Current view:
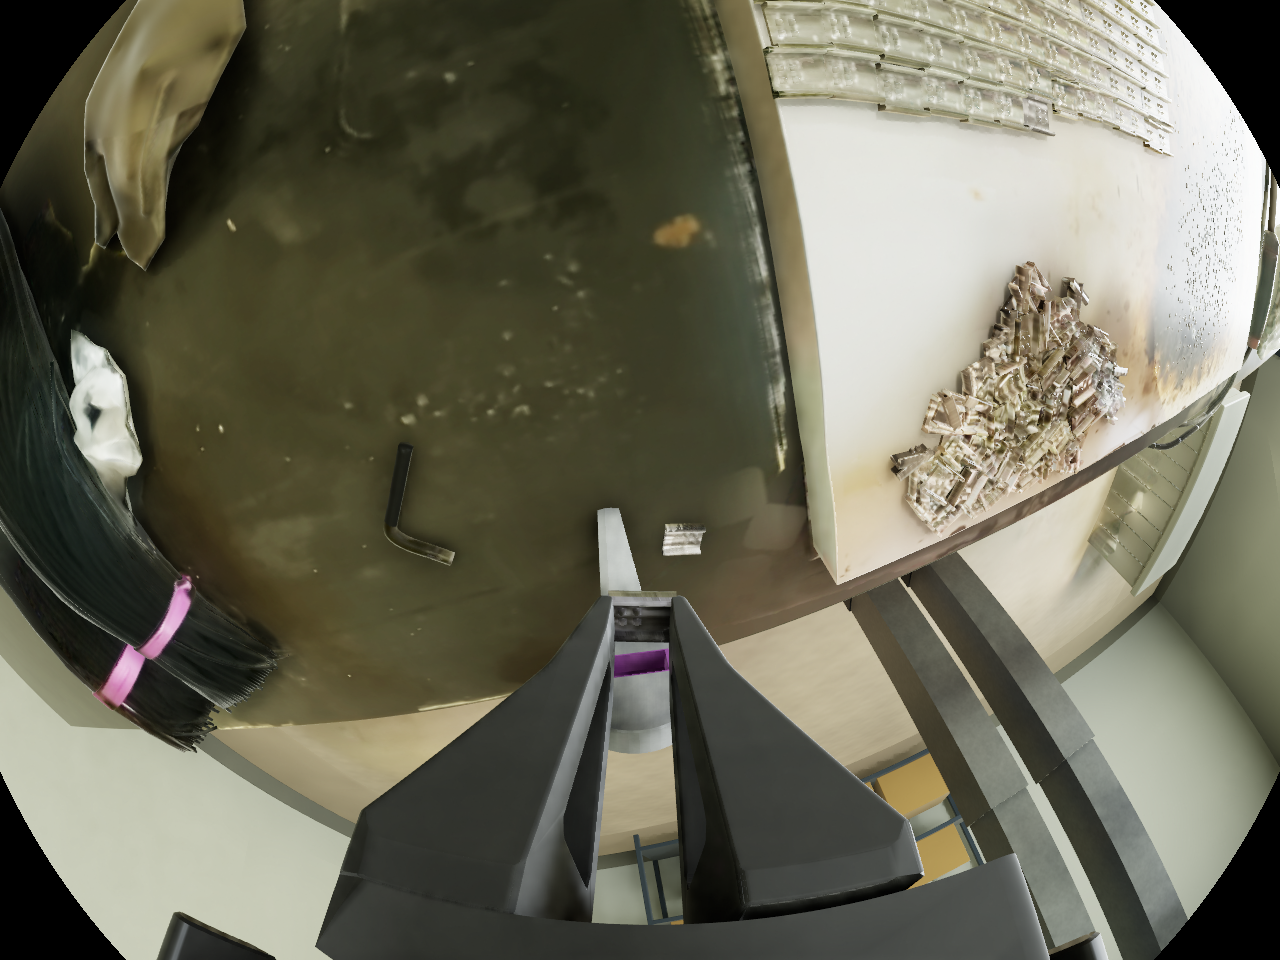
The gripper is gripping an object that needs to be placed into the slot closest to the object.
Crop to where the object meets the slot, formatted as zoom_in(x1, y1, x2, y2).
zoom_in(560, 540, 750, 730)
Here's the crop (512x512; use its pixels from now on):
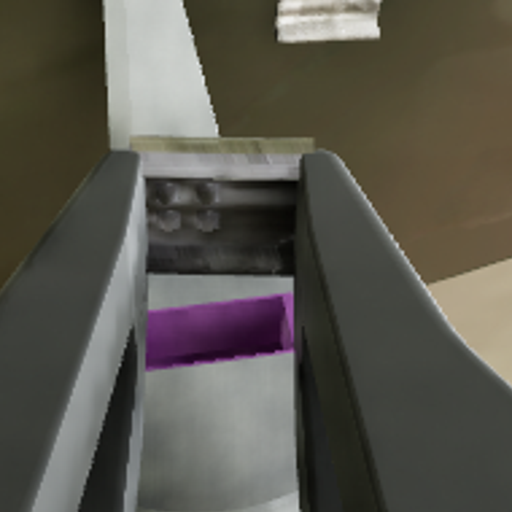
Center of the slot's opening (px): (196, 334)
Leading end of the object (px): (221, 264)
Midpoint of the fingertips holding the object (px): (221, 203)
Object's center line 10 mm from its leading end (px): (221, 181)
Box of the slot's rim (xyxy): [101, 296, 294, 372]
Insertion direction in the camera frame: [0.02, 0.84, 0.55]
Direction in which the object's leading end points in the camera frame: [0.01, 0.89, 0.45]
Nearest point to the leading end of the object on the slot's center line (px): (192, 257)
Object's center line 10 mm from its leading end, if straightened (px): (219, 190)
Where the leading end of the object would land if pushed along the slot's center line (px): (224, 341)
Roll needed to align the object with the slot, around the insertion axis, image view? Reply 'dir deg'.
ccw 10
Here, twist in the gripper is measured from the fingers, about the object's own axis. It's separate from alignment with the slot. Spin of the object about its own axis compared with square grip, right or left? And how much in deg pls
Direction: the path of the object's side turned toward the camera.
Left, 1 degree
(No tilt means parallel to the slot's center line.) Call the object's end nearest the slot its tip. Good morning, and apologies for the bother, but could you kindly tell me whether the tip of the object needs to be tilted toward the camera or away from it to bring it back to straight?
Away
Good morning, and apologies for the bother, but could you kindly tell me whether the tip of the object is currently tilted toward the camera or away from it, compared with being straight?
Toward
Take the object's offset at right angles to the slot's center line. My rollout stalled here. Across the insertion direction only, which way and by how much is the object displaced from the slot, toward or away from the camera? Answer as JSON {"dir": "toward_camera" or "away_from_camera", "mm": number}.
{"dir": "toward_camera", "mm": 0.9}
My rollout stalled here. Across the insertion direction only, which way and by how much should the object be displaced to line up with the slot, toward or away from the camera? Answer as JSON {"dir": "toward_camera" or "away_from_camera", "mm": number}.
{"dir": "away_from_camera", "mm": 0.9}
